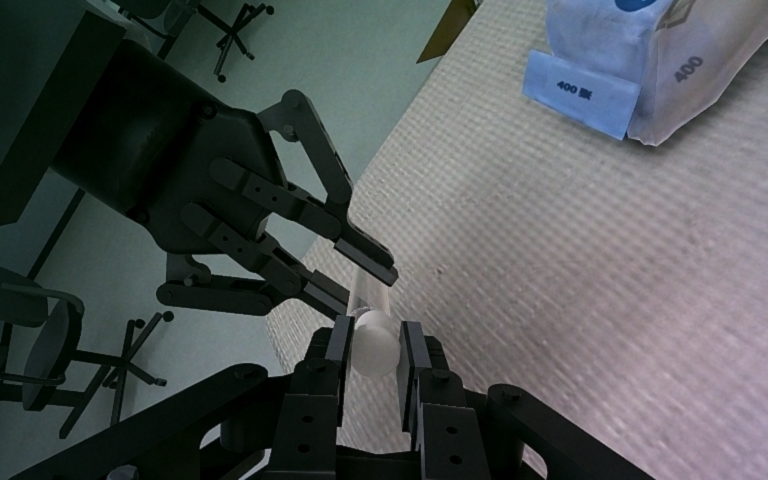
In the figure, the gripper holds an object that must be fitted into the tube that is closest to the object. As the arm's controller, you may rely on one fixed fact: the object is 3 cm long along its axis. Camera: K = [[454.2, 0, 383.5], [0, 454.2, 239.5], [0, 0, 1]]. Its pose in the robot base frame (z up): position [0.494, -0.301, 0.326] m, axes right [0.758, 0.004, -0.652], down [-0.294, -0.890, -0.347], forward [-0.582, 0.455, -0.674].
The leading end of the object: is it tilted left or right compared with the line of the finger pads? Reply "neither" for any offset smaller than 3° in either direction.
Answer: neither
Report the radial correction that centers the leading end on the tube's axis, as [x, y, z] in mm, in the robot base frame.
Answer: [-2.5, -0.7, 1.6]
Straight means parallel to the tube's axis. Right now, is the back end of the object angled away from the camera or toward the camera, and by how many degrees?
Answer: Toward the camera, 5.5 degrees
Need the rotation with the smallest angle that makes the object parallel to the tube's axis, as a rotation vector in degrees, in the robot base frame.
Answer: [4, 0, -4]
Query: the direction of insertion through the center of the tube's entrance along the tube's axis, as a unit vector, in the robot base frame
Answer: [-0.53, 0.62, -0.58]
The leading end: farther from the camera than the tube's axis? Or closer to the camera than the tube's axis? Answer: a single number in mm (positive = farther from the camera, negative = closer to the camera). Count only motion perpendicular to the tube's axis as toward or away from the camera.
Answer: -0.9
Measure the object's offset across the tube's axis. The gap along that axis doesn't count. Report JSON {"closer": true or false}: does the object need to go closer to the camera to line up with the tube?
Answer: {"closer": false}
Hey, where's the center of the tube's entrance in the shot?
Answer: [367, 329]
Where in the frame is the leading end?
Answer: [374, 328]
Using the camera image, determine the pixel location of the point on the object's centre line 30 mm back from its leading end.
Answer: [374, 353]
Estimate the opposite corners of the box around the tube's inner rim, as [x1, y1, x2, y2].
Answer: [347, 309, 388, 348]
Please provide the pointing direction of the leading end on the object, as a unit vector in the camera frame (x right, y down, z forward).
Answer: [-0.02, -0.10, 0.99]
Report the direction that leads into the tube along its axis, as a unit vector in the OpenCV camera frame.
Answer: [-0.02, -0.20, 0.98]
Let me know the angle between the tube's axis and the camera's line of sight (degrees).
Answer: 22.4°
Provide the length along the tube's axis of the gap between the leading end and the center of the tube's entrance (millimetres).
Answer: 1.2 mm
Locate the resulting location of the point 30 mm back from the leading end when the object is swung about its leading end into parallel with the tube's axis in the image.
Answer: [374, 360]
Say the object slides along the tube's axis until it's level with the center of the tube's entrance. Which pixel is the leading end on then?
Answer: [374, 327]
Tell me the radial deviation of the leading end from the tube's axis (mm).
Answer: 3.0 mm
